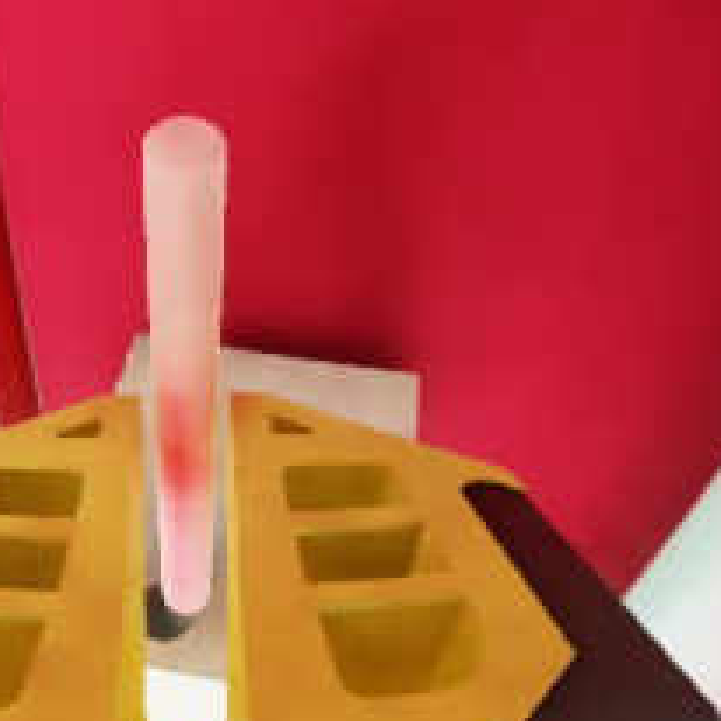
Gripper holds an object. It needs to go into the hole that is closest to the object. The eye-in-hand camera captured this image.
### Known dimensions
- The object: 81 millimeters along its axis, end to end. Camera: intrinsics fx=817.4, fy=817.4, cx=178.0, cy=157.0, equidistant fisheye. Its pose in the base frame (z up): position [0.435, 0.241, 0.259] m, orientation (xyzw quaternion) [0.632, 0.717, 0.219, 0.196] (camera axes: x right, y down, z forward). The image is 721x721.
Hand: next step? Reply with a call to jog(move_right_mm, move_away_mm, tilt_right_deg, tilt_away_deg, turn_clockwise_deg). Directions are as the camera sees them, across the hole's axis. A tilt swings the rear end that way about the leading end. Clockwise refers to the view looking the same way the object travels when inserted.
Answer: jog(-3.7, -0.6, 0, -1, 0)
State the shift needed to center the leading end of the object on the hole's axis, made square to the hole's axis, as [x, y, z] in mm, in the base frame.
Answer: [0.5, -3.7, 0.7]
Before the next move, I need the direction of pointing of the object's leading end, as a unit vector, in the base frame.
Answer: [0.99, 0.13, 0.02]
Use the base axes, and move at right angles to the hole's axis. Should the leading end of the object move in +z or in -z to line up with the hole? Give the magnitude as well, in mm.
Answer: +z, 0.7 mm
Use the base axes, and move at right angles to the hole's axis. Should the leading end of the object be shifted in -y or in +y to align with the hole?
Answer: -y
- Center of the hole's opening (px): (162, 612)
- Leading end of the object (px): (186, 593)
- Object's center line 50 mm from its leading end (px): (185, 385)
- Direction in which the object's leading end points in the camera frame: [0.01, 0.84, 0.54]
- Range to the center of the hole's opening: 13.5 cm
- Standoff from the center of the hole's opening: 5.7 mm
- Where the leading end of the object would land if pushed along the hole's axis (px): (186, 608)
